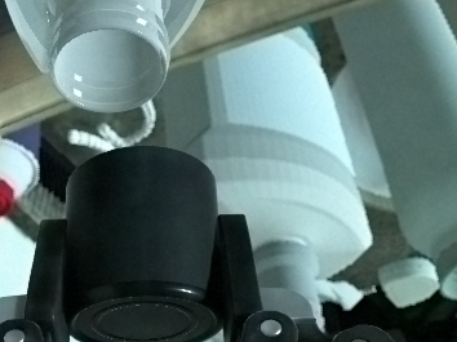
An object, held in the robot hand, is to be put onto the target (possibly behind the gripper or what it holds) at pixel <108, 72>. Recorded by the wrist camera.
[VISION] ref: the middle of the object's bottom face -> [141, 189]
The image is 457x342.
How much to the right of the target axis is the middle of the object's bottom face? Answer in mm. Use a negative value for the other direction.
8.6
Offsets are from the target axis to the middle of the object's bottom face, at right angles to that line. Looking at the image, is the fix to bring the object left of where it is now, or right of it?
The fix is to bring it left.
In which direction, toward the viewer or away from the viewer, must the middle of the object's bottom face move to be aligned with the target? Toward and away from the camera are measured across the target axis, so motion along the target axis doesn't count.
toward
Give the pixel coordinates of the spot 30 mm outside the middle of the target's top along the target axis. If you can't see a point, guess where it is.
[108, 147]
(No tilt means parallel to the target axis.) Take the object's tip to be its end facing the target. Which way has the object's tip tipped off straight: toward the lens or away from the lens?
Toward the lens, by 5°.
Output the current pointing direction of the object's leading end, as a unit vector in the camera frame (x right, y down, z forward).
[0.00, -0.88, 0.47]
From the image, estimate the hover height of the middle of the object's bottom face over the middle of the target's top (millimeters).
32.7
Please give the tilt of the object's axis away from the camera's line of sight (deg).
56
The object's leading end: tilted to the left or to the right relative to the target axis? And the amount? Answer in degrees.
1° right
